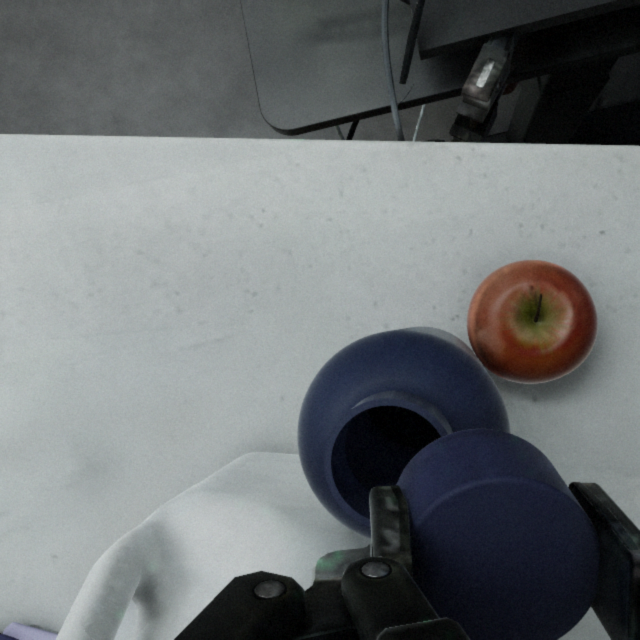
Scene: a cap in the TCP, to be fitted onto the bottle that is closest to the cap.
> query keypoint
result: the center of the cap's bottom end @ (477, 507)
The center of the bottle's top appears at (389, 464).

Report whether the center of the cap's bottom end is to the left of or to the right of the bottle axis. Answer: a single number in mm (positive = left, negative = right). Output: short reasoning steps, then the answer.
Leading end at (477, 507), bottle at (389, 464)
Gap along the axis ≈ 13.9 mm
Pushed straight on, it lands at (475, 493)
Its miss has a component of 86.0 px right
Scale that way ≈ 3.74 px/mm
Offset = 86.0 / 3.74 = 23.0 mm
Final answer: -23.0
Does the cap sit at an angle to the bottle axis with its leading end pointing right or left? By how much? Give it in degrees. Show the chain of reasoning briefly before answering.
Leading end at (477, 507)
20 mm back along its center line: (493, 551)
If it were straight, that would be at (480, 531)
The difference has a component of 13.6 px right
At about 4.7 px/mm, that's 13.6 / 4.7 = 2.9 mm
Its rear end leans asin(2.9 / 20) = 8° that way, so its leading end points left
Final answer: 8° left
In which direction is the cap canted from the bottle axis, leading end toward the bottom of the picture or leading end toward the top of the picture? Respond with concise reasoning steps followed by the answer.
Leading end at (477, 507)
20 mm back along its center line: (493, 551)
If it were straight, that would be at (480, 531)
The difference has a component of 20.1 px toward the bottom of the picture
At about 4.56 px/mm, that's 20.1 / 4.56 = 4.4 mm
Its rear end leans asin(4.4 / 20) = 13° that way, so its leading end points toward the top of the picture
Final answer: Up
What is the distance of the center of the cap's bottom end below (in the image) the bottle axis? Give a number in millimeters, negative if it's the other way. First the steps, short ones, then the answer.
Leading end at (477, 507), bottle at (389, 464)
Gap along the axis ≈ 13.9 mm
Pushed straight on, it lands at (475, 493)
Its miss has a component of 25.2 px toward the bottom of the picture
Scale that way ≈ 3.69 px/mm
Offset = 25.2 / 3.69 = 6.8 mm
Final answer: 6.8
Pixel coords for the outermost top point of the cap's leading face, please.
(480, 427)
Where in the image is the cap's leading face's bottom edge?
(473, 583)
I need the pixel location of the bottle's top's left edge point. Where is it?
(323, 462)
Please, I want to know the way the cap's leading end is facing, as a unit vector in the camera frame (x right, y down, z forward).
[0.04, -0.22, 0.97]
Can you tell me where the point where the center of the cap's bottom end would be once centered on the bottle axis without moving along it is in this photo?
(384, 475)
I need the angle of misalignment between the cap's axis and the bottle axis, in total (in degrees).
15
